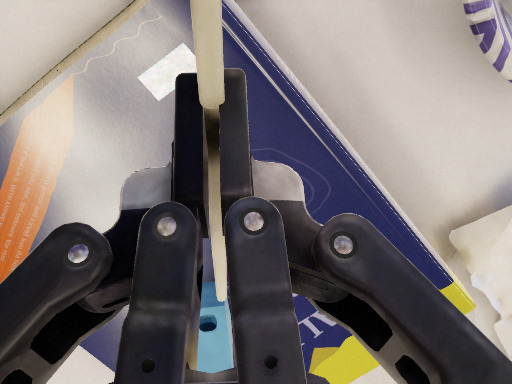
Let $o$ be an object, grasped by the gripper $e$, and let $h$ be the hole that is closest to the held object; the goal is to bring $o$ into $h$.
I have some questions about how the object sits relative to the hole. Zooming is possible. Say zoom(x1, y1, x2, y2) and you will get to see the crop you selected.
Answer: zoom(150, 270, 250, 370)
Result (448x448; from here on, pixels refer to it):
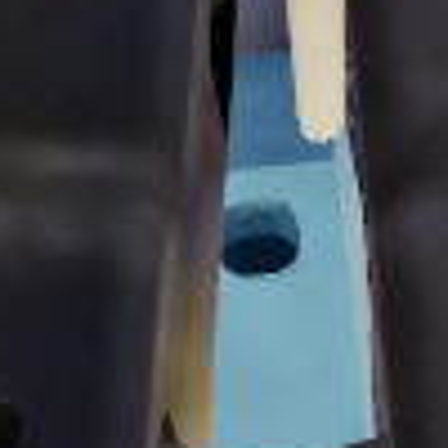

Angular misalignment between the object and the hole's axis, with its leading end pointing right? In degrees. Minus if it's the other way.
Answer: +1

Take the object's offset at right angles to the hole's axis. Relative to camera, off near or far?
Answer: Far

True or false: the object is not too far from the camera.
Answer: False

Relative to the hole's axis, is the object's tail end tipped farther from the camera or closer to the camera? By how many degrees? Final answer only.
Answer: 1° farther

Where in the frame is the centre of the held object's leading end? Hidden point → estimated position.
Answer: (321, 127)

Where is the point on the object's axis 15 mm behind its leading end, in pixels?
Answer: (318, 73)

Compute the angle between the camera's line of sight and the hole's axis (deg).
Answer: 16

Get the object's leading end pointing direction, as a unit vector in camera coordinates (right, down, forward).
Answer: [-0.03, 0.49, 0.87]

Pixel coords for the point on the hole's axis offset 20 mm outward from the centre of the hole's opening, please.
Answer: (254, 179)

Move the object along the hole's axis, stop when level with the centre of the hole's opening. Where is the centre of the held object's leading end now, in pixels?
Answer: (321, 177)

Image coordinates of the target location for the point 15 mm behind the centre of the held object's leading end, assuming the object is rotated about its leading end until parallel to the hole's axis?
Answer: (322, 77)

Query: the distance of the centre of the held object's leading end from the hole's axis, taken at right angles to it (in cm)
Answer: 0.9
